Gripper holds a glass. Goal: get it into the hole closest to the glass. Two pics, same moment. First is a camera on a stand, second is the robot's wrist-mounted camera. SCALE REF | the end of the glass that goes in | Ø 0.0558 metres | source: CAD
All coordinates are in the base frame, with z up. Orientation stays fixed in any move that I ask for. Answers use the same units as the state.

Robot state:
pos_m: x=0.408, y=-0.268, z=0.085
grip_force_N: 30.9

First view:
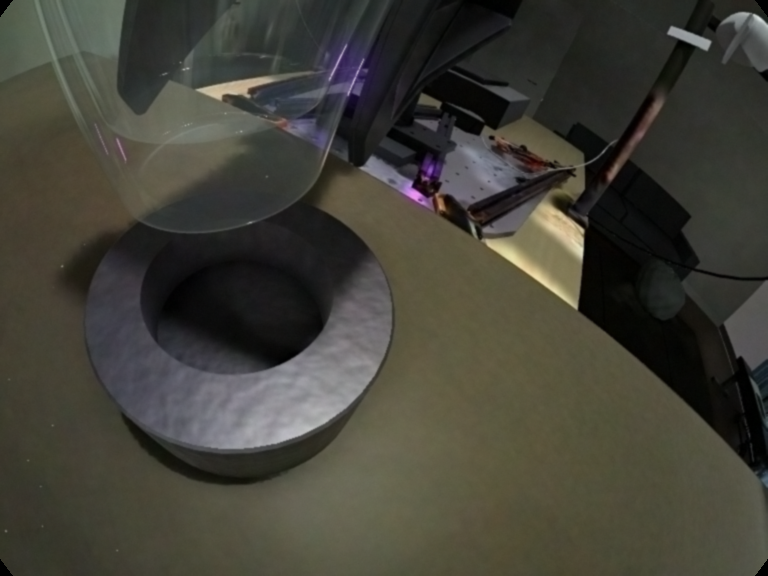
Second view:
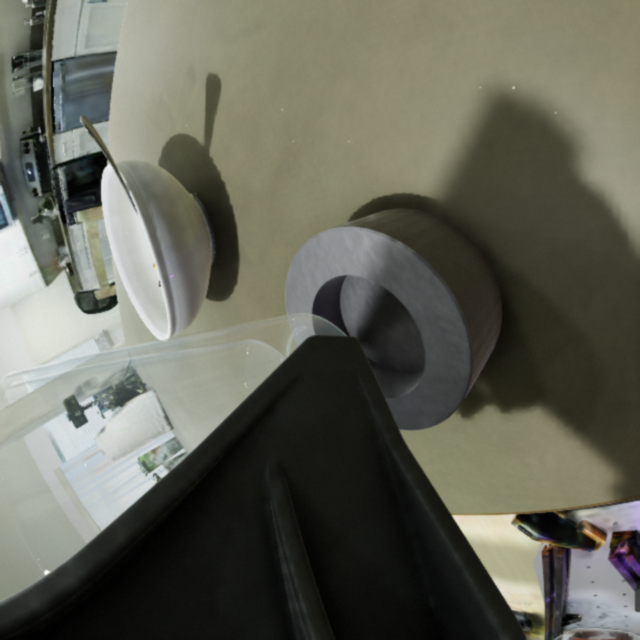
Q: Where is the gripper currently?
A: x=0.408, y=-0.268, z=0.085
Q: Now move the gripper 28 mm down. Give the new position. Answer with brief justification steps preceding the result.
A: Now at x=0.408, y=-0.268, z=0.085
Move by x=0.000, y=0.000, z=-0.028
x: 0.408 + 0.000 = 0.408
y: -0.268 + 0.000 = -0.268
z: 0.085 - 0.028 = 0.057
Final answer: x=0.408, y=-0.268, z=0.057
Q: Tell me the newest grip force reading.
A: 30.9 N
